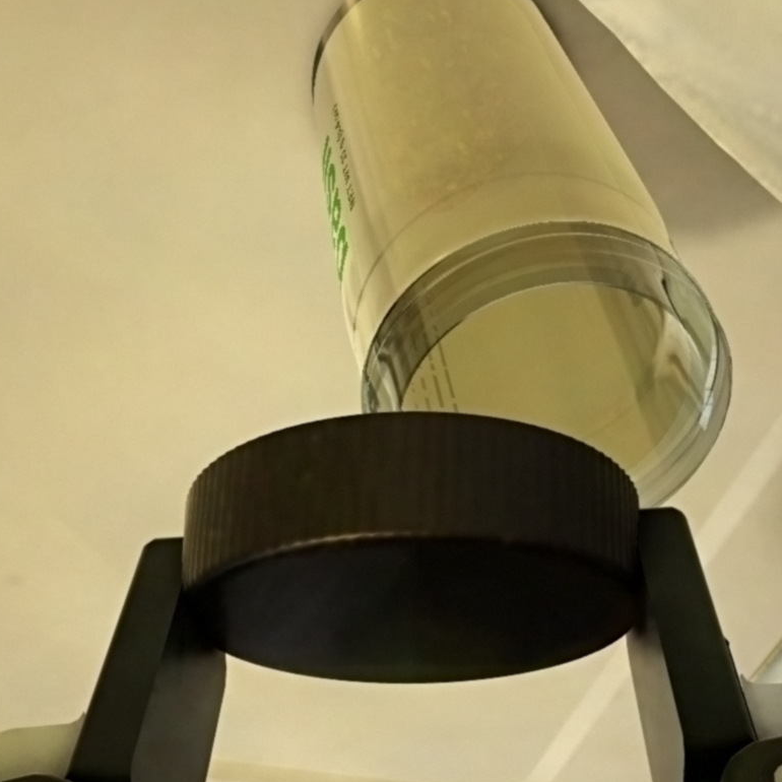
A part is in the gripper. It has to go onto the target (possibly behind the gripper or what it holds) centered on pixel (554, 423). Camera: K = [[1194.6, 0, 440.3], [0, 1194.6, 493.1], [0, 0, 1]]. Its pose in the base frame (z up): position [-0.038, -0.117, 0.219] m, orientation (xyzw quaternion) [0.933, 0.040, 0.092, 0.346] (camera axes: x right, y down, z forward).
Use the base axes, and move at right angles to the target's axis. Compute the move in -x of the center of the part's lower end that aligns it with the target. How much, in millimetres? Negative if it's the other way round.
-18.4
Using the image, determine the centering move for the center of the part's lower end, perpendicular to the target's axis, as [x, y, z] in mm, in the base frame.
[18.4, 5.1, 0.0]
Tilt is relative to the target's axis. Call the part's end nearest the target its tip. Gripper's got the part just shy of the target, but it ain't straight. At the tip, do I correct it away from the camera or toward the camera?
Away
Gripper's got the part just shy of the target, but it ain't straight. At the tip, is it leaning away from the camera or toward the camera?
Toward
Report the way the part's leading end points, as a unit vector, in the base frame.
[0.06, 0.42, -0.91]
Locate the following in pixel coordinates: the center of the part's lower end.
(413, 516)
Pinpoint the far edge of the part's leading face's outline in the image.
(461, 589)
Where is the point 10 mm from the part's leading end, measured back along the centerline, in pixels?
(413, 598)
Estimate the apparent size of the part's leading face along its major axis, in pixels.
452
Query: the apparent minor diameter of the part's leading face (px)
183
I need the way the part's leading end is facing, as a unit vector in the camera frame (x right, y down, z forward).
[-0.02, -0.91, 0.42]
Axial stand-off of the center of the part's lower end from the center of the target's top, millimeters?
11.5 mm
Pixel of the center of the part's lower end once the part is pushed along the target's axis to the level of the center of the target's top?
(401, 453)
